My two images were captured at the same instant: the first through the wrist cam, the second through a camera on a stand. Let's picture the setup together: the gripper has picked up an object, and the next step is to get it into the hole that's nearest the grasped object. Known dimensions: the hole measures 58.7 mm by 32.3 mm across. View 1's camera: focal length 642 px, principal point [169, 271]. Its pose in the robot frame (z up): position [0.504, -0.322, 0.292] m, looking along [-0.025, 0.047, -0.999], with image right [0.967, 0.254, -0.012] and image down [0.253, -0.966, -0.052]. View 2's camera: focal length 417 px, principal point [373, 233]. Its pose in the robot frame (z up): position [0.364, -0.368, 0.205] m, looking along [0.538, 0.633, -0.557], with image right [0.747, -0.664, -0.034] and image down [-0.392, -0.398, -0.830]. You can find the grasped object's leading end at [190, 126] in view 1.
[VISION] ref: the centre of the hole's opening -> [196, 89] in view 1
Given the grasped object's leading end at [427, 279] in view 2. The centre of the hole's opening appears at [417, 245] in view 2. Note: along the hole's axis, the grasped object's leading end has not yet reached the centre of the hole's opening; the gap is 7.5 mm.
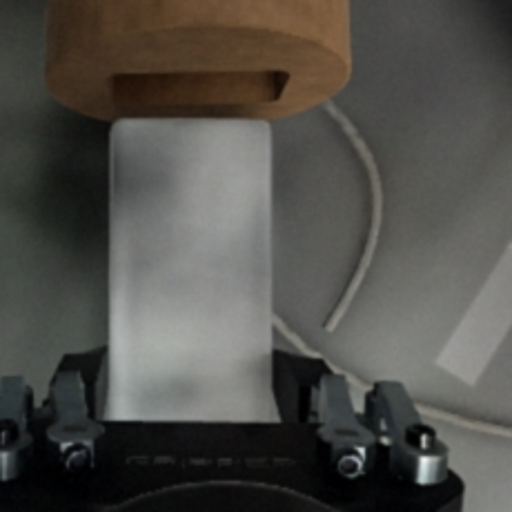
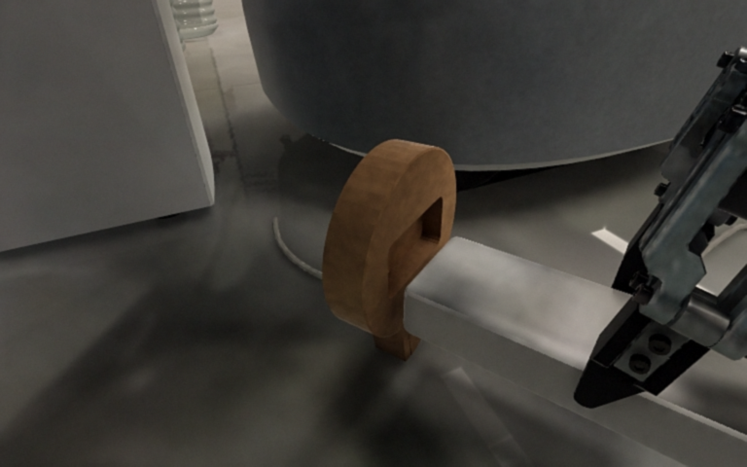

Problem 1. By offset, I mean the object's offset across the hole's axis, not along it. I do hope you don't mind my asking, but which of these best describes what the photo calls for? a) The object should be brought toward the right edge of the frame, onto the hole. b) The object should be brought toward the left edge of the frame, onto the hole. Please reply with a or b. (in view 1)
a

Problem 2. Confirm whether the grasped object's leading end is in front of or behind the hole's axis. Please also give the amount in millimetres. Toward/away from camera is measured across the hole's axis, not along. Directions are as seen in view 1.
behind, 18.1 mm

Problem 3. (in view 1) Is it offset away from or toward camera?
Away

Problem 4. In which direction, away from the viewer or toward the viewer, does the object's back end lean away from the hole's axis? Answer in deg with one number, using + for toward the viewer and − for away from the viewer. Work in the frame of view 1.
-1.1

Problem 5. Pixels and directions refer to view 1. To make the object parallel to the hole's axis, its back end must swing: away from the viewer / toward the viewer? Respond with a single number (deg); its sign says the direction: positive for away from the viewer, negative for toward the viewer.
-1.1

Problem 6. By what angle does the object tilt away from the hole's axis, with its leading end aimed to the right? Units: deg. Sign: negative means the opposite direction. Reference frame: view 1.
1.5

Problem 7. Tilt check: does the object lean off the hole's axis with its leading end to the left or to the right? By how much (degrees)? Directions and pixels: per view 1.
right, 1.5°
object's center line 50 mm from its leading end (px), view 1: [189, 264]
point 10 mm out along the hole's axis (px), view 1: [197, 118]
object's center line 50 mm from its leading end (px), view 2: [523, 317]
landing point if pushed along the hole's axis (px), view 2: [414, 274]
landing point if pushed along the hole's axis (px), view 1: [189, 106]

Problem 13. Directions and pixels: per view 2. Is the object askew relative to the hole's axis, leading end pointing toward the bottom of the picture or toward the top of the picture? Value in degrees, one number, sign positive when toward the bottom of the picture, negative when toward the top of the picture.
-1.8

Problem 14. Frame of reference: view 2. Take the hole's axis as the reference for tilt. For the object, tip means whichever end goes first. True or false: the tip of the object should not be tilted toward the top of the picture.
True

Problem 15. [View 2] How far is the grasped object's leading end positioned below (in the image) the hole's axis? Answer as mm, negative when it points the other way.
15.0

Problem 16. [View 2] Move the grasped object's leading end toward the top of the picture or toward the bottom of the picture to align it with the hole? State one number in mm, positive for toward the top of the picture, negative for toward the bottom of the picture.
15.0
